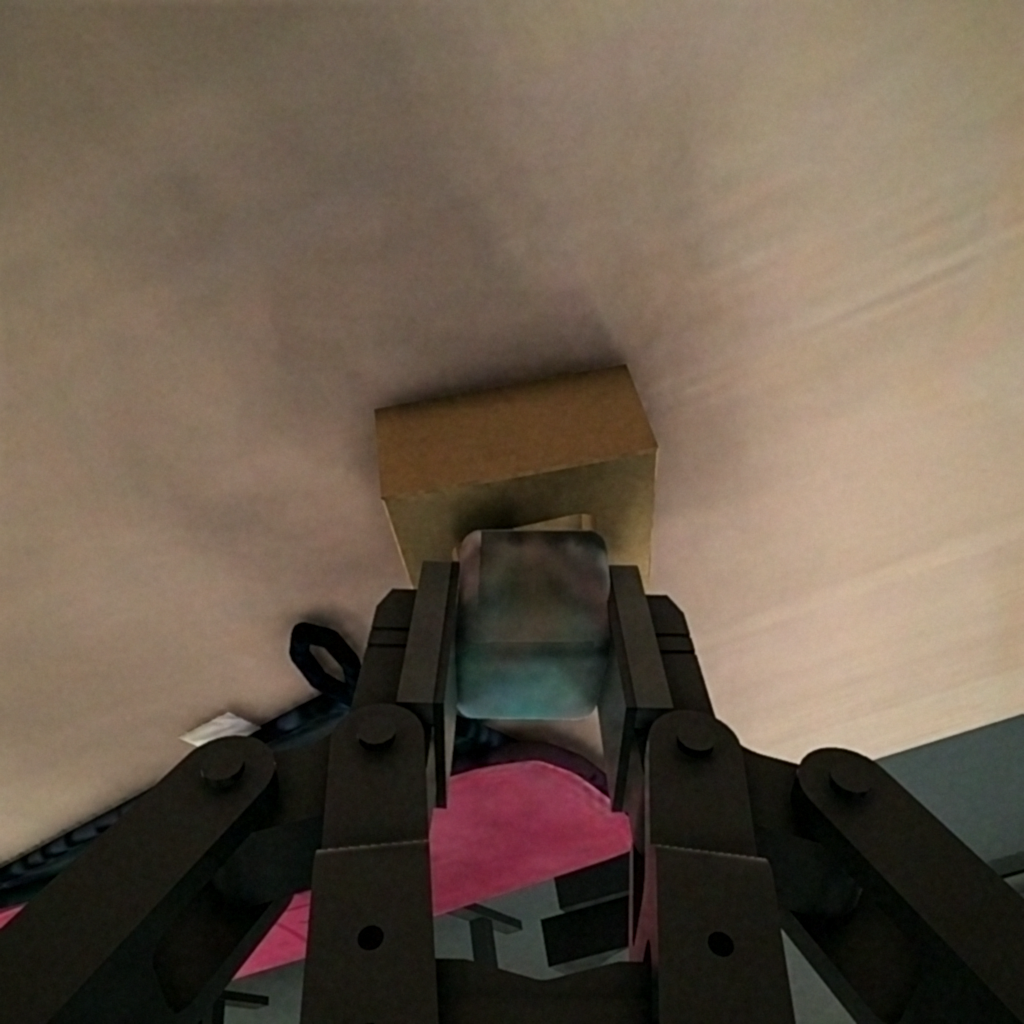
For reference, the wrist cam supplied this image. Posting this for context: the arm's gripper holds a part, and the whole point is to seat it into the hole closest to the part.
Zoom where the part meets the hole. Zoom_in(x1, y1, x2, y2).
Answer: zoom_in(350, 440, 750, 840)
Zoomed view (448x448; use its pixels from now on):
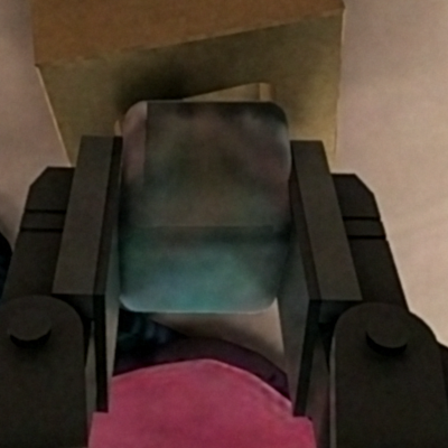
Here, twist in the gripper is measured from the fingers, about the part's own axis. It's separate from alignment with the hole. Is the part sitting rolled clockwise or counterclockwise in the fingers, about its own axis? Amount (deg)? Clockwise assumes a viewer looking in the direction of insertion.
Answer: Clockwise, 1 degree
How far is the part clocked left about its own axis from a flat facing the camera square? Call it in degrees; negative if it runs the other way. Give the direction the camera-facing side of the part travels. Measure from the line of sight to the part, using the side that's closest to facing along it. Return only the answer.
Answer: -4
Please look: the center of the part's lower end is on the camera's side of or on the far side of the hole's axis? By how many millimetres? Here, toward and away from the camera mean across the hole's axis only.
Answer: Camera's side, 7.7 mm
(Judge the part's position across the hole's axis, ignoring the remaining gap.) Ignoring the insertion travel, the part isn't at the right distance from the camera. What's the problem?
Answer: It's too close to the camera.
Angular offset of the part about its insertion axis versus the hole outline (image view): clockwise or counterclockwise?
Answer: clockwise
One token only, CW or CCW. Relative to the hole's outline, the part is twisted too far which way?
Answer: CW
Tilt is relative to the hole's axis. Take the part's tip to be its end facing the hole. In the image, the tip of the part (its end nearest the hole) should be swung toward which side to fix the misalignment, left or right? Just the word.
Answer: left
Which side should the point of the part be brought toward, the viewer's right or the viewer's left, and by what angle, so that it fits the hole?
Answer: The viewer's left, 10°
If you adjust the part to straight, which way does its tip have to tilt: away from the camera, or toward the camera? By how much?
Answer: Toward the camera, 2 degrees
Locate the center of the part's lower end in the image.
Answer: (201, 141)
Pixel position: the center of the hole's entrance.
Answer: (199, 146)
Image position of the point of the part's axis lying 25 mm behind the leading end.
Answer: (201, 276)
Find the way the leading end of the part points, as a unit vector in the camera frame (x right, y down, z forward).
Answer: [0.01, -0.76, 0.65]
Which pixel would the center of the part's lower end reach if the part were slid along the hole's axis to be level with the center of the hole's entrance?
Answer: (196, 120)
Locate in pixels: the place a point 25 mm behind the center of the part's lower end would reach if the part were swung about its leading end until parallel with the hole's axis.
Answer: (230, 275)
